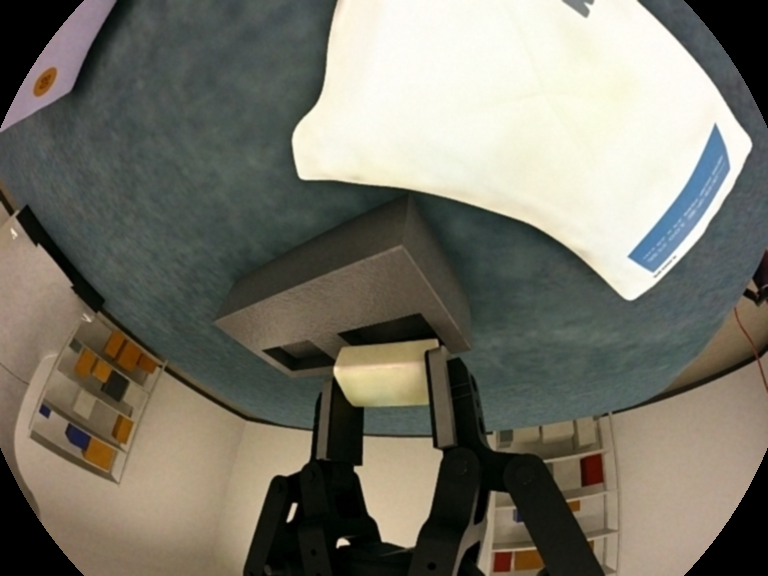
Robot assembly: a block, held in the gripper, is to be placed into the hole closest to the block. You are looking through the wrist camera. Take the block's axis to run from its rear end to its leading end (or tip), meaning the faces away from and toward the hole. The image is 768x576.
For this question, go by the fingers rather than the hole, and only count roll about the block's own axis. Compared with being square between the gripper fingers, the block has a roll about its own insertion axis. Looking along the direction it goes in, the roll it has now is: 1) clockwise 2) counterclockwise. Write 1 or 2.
1
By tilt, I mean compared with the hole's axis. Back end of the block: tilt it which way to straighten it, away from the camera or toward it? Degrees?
Away from the camera, 18°
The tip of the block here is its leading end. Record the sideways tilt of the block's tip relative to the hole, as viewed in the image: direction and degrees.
Right, 2°
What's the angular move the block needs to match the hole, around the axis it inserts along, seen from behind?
15 degrees counterclockwise
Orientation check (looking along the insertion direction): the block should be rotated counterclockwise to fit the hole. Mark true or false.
True
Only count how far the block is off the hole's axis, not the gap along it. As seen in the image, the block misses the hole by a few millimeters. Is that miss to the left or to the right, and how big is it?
To the right, 2.9 mm
